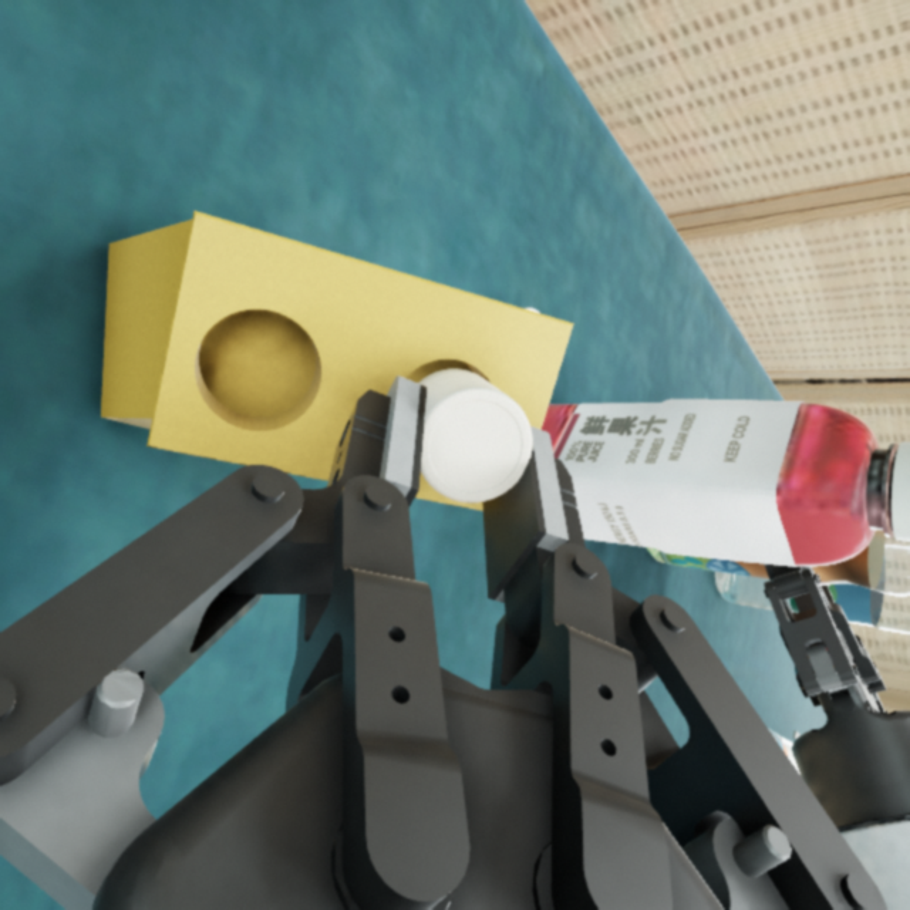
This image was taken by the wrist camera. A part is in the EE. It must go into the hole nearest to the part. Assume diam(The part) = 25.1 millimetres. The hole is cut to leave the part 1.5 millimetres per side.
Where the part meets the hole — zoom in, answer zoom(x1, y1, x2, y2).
zoom(380, 310, 580, 510)
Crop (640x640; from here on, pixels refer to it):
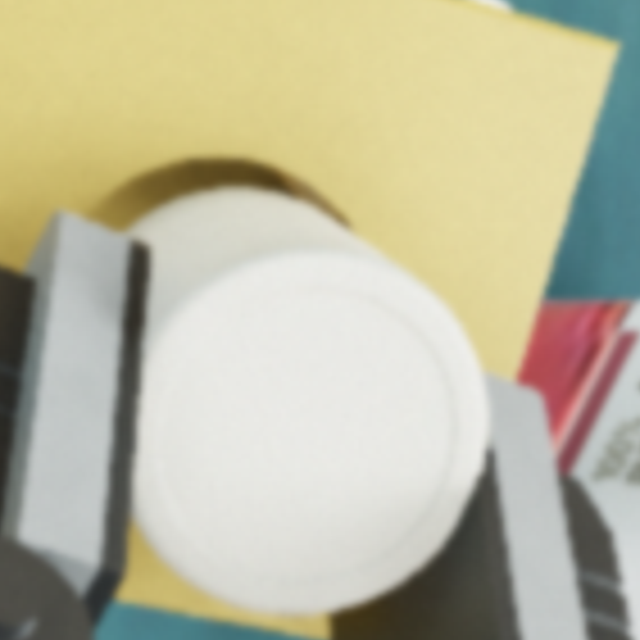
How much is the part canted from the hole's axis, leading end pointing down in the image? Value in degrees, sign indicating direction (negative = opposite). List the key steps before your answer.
Leading end at [231, 351]
20 mm back along its center line: [288, 416]
If it were straight, that would be at [309, 415]
The difference has a component of 0.2 px up in the image
At about 14.2 px/mm, that's 0.2 / 14.2 = 0.0 mm
Its rear end leans asin(0.0 / 20) = 0° that way
So: 0
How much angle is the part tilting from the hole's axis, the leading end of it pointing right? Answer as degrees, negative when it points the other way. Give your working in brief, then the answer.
Leading end at [231, 351]
20 mm back along its center line: [288, 416]
If it were straight, that would be at [309, 415]
The difference has a component of 20.8 px left
At about 14.08 px/mm, that's 20.8 / 14.08 = 1.5 mm
Its rear end leans asin(1.5 / 20) = 4° that way, so its leading end points right
So: 4
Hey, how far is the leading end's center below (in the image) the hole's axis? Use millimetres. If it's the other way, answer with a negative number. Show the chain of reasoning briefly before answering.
Leading end at [231, 351], hole at [210, 335]
Gap along the axis ≈ 6.2 mm
Pushed straight in, it lands at [210, 334]
Its miss has a component of 1.8 px up in the image
Scale that way ≈ 12.41 px/mm
Offset = 1.8 / 12.41 = 0.1 mm
So: -0.1
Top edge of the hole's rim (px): [210, 156]
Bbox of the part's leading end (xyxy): [68, 187, 390, 509]
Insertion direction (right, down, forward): [-0.27, -0.26, 0.93]
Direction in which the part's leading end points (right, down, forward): [-0.20, -0.27, 0.94]
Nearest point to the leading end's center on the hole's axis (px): [231, 353]
